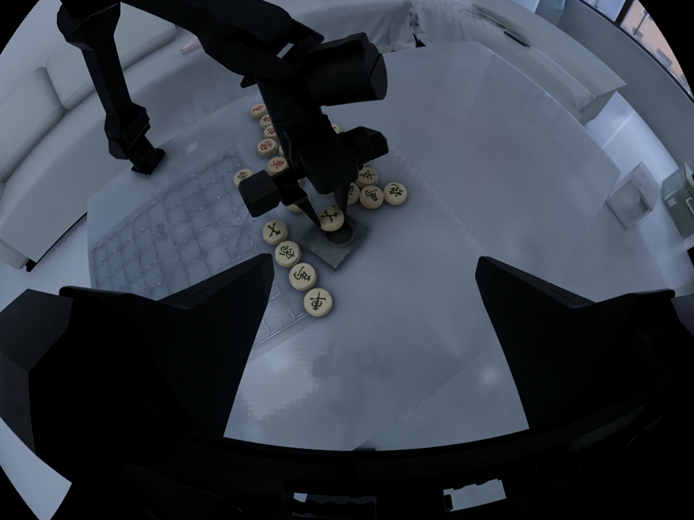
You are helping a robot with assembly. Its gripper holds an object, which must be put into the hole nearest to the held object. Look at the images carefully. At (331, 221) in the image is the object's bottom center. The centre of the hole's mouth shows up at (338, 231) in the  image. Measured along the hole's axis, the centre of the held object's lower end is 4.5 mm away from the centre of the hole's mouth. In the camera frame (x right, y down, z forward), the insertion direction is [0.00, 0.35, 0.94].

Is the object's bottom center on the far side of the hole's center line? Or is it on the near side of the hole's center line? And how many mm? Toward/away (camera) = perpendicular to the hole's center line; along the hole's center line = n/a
Far side, 13.5 mm
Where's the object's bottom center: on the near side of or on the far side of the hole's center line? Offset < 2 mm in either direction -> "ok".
Far side
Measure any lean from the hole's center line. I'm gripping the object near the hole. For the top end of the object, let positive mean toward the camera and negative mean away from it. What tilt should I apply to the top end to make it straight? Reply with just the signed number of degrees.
12
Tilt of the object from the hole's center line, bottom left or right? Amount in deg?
Right, 5°
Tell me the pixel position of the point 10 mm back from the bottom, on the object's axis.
(330, 217)
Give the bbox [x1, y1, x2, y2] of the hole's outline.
[325, 219, 352, 243]
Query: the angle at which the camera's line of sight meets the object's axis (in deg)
41°
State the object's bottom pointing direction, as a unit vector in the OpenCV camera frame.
[0.11, 0.53, 0.84]
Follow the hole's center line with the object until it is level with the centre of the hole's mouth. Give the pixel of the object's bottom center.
(331, 223)
